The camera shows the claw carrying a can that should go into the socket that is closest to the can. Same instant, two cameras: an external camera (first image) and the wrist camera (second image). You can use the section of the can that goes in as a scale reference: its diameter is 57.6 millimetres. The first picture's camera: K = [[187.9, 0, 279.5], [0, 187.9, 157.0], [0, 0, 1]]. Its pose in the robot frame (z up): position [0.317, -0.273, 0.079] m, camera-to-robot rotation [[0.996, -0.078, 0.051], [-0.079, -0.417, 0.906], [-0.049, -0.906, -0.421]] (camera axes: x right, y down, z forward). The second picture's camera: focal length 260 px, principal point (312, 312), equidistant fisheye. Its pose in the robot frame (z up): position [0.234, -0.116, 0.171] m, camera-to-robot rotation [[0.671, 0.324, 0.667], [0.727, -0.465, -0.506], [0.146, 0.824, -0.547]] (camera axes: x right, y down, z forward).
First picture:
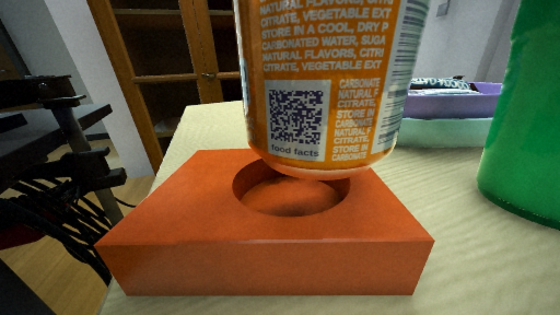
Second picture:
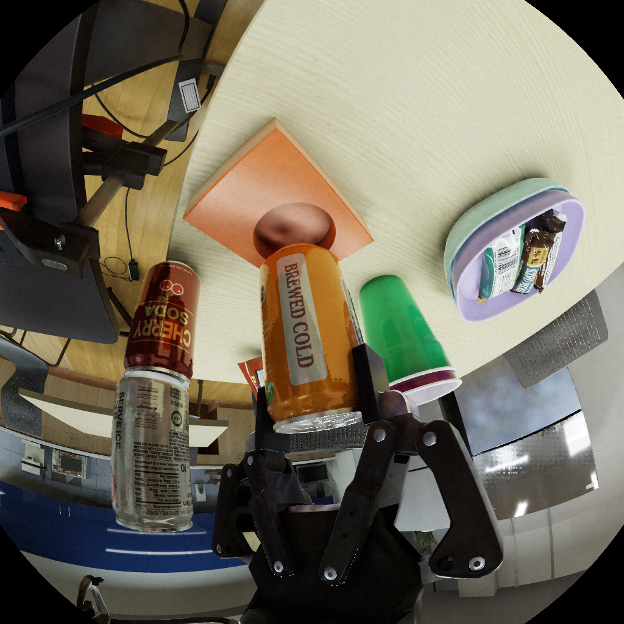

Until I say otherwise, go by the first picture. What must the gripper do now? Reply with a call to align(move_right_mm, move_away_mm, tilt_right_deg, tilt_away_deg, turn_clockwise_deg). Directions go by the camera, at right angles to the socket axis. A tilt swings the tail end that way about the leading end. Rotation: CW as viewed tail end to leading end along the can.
align(-11.6, 7.1, -2, 0, 0)
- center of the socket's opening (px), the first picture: (290, 176)
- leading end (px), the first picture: (314, 152)
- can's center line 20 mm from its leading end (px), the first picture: (317, 106)
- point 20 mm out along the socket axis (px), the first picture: (289, 140)
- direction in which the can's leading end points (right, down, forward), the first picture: [0.02, 0.91, 0.42]
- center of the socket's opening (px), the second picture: (294, 237)
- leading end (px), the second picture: (298, 267)
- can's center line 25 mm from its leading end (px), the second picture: (303, 296)
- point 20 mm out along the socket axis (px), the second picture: (298, 256)
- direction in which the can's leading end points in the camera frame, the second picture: [-0.16, -0.84, 0.53]
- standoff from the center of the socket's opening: 16 mm
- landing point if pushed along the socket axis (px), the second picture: (295, 251)
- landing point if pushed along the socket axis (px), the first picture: (313, 184)
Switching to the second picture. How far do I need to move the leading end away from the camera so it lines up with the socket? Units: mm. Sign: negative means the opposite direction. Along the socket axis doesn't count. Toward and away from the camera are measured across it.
-14
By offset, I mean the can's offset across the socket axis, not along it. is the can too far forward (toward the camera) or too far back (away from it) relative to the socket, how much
too far back, 14 mm
